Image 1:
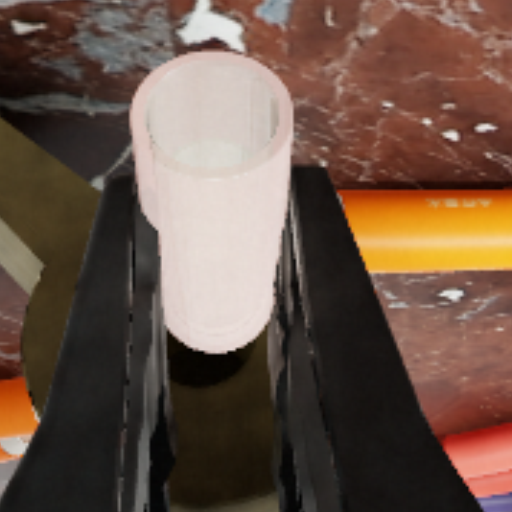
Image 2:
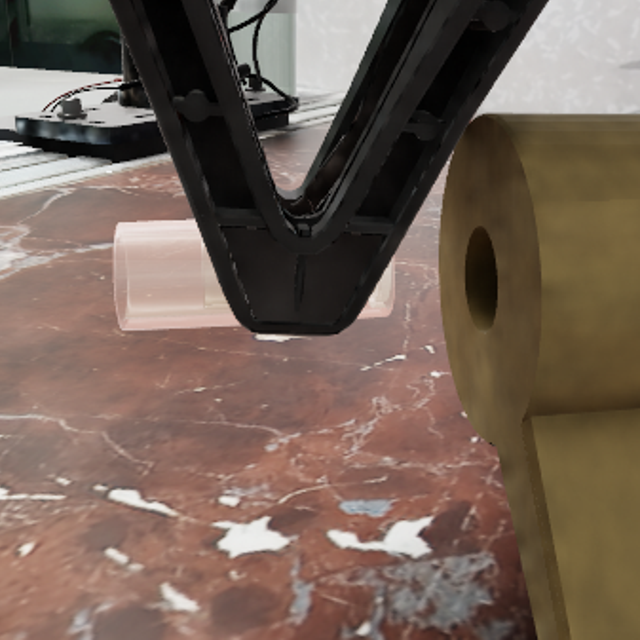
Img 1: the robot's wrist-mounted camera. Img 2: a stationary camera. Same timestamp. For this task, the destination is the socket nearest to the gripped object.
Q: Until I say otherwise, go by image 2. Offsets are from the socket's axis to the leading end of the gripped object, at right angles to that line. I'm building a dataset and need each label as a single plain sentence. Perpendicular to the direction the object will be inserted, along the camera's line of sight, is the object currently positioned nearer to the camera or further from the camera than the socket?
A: It is positioned further from the camera.

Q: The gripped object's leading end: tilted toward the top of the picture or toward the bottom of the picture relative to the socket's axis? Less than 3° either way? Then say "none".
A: none

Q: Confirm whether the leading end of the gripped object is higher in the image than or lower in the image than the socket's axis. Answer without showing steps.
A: higher

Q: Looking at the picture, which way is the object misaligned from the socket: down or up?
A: Up
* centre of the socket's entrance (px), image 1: (198, 332)
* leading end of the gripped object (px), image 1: (215, 297)
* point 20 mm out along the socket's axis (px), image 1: (192, 258)
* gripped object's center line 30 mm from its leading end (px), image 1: (212, 149)
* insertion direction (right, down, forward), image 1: [0.02, 0.59, 0.81]
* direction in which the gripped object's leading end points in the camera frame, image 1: [0.01, 0.59, 0.81]
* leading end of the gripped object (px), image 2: (385, 266)
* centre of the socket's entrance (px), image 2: (480, 279)
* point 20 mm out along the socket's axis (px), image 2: (341, 285)
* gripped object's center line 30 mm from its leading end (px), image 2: (165, 274)
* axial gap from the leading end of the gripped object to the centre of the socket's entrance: 13.3 mm
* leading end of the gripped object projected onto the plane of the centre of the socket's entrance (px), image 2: (476, 263)
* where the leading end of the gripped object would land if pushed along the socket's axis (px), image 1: (217, 343)
